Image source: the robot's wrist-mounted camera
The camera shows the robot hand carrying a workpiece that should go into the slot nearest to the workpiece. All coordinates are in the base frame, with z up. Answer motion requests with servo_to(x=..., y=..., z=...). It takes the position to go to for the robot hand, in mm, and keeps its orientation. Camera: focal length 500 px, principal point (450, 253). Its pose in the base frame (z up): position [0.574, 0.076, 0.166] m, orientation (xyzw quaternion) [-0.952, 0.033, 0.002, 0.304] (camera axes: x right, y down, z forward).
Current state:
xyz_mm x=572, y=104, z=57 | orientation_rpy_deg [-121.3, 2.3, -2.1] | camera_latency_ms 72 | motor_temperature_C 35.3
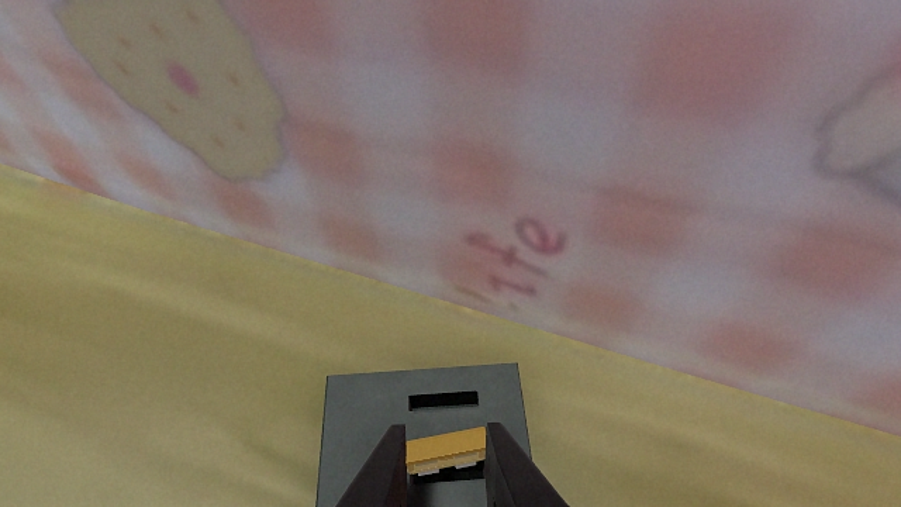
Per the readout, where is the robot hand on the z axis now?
57
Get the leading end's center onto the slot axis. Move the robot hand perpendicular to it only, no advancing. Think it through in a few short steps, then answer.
Now at x=572, y=104, z=57
Move by x=0, y=1, z=0
x: 572 + 0 = 572
y: 104 + 1 = 105
z: 57 + 0 = 57
=> servo_to(x=572, y=105, z=57)
